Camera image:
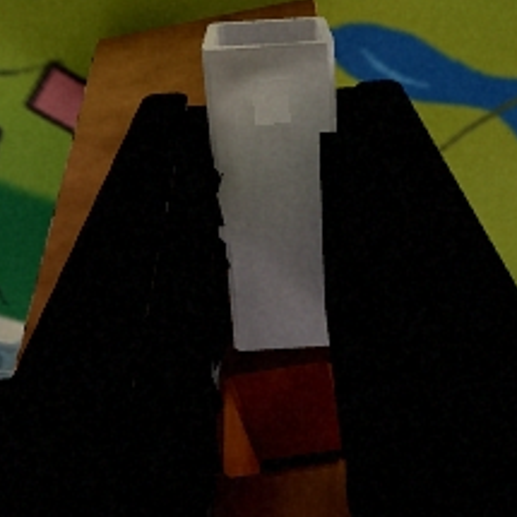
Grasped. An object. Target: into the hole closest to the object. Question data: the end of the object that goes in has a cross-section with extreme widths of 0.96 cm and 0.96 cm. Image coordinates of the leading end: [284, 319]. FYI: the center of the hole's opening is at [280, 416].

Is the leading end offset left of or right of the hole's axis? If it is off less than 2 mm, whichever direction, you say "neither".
Right

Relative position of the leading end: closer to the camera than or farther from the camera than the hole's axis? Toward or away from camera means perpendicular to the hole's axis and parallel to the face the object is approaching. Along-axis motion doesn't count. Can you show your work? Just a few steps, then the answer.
Leading end at [284, 319], hole at [280, 416]
Gap along the axis ≈ 6.1 mm
Pushed straight in, it lands at [297, 360]
Its miss has a component of 47.8 px farther from the camera
Scale that way ≈ 9.21 px/mm
Offset = 47.8 / 9.21 = 5.2 mm
=> Farther

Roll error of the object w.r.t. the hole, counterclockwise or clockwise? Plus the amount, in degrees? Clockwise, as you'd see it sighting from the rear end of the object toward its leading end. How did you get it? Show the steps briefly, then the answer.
Across its leading end, its midline runs from [235, 322] to [333, 316]
Matched to the hole, that would run from [235, 322] to [334, 317]
So it's rolled about 1° counterclockwise
=> Counterclockwise, 1°

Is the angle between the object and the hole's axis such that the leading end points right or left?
Left

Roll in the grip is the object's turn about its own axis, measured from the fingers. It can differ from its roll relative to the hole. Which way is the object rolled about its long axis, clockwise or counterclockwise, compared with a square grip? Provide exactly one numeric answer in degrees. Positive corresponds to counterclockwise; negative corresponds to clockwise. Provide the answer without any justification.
0

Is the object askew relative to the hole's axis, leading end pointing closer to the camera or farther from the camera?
Closer

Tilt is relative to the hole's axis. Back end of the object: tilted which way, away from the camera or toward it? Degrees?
Away from the camera, 16°
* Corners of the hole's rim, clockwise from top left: [225, 376], [331, 360], [343, 461], [224, 478]
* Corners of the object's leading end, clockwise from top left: [237, 296], [329, 291], [338, 345], [234, 351]
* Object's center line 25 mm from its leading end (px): [267, 44]
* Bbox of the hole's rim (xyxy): [224, 360, 343, 478]
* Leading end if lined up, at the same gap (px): [266, 376]
